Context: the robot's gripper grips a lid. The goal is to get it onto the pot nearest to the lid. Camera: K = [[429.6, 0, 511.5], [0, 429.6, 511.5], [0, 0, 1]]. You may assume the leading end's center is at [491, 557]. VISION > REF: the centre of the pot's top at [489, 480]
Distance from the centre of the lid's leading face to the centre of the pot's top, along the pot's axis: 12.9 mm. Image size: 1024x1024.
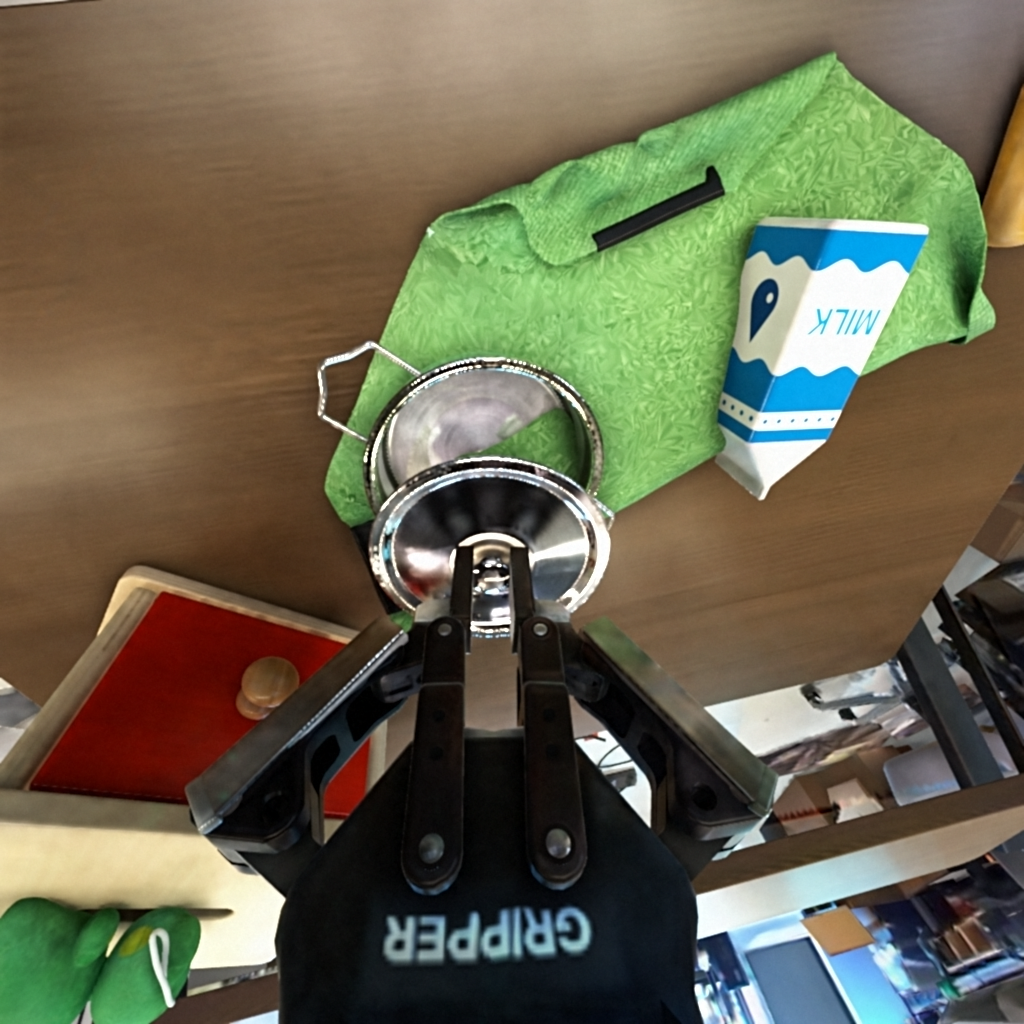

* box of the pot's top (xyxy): [361, 357, 605, 569]
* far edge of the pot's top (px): [508, 567]
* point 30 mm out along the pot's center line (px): [500, 523]
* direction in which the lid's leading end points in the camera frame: [-0.04, -0.60, 0.80]
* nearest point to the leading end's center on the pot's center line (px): [493, 497]
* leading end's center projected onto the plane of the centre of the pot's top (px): [487, 538]

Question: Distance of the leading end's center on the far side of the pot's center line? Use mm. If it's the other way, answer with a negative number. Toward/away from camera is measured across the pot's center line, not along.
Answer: 29

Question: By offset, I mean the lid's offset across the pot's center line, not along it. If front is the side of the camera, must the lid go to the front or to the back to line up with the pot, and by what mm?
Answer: To the front, 29 mm.

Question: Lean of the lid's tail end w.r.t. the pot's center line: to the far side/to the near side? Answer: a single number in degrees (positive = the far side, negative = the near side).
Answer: 1

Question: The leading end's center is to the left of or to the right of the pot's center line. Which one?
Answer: left

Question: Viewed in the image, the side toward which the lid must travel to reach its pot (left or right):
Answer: Right

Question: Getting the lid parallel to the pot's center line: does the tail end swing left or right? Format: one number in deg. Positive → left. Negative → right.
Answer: -8
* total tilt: 8°
